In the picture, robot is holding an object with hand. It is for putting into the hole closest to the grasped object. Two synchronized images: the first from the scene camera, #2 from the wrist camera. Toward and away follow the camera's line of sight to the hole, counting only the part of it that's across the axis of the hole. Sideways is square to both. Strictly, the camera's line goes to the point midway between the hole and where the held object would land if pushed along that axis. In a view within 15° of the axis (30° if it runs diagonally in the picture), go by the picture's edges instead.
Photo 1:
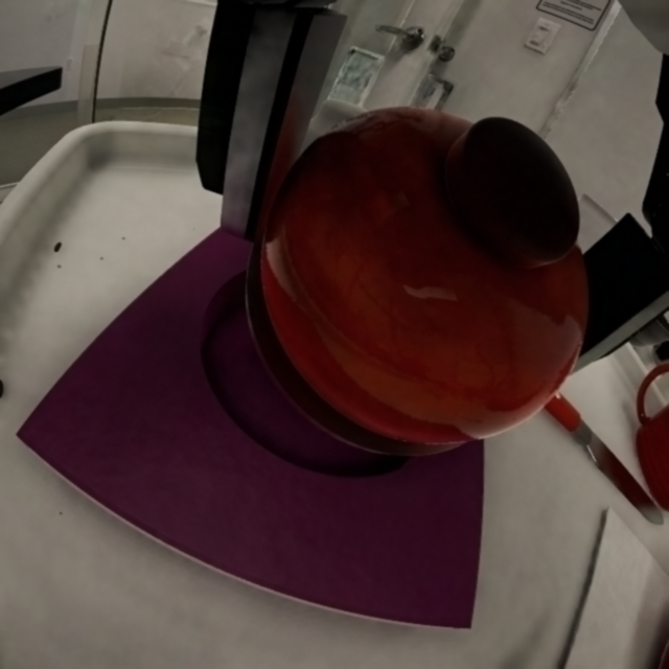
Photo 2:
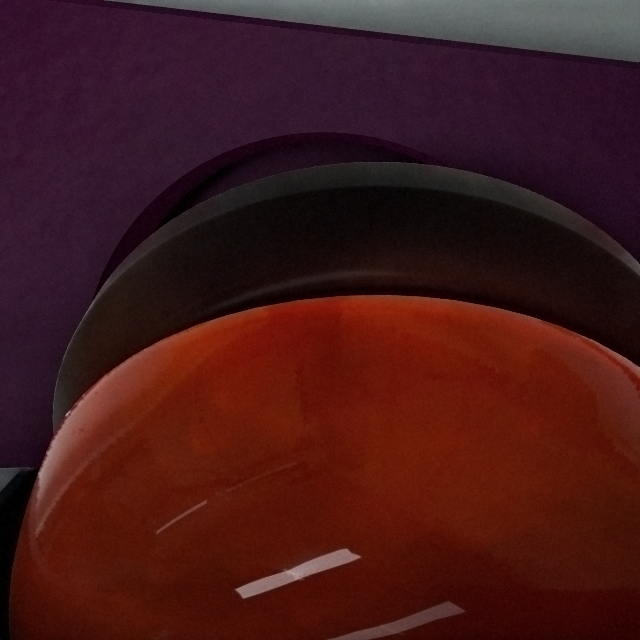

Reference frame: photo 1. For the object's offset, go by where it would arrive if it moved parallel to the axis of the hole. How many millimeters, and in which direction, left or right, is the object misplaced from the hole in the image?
7.3 mm, right
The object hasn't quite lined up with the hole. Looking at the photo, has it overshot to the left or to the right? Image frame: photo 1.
It has overshot to the right.
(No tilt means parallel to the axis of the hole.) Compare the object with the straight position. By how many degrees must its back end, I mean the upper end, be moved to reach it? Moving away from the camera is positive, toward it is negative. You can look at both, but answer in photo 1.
+24°
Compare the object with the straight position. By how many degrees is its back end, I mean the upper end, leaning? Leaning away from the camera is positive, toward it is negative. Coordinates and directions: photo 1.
-24°
